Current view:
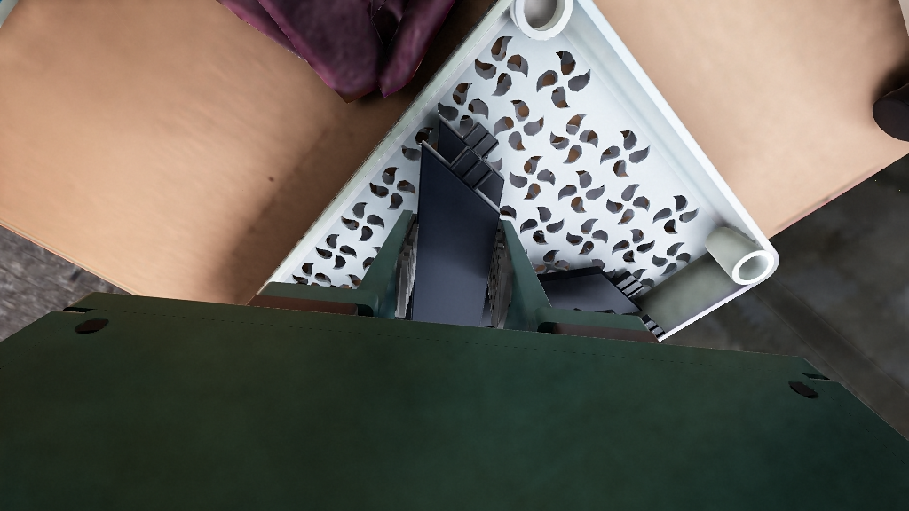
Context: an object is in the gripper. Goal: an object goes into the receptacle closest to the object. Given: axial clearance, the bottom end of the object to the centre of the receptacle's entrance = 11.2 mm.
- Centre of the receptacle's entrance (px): x=443, y=337
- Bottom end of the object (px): x=442, y=355
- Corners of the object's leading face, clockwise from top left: x=440, y=118, x=676, y=340, x=442, y=483, x=224, y=369
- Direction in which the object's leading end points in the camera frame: [0.01, -0.50, 0.86]
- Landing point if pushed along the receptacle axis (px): x=442, y=339
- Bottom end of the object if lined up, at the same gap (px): x=442, y=353

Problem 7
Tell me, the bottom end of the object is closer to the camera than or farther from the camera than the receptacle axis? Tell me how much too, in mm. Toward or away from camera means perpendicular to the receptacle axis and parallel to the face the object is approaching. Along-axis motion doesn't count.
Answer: Farther, 2 mm

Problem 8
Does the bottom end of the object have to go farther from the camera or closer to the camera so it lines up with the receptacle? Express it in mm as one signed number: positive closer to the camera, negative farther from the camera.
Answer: 2

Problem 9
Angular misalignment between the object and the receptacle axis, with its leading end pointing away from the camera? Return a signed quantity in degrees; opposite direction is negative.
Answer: 2.9

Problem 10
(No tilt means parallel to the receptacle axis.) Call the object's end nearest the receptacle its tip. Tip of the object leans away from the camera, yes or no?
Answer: Yes
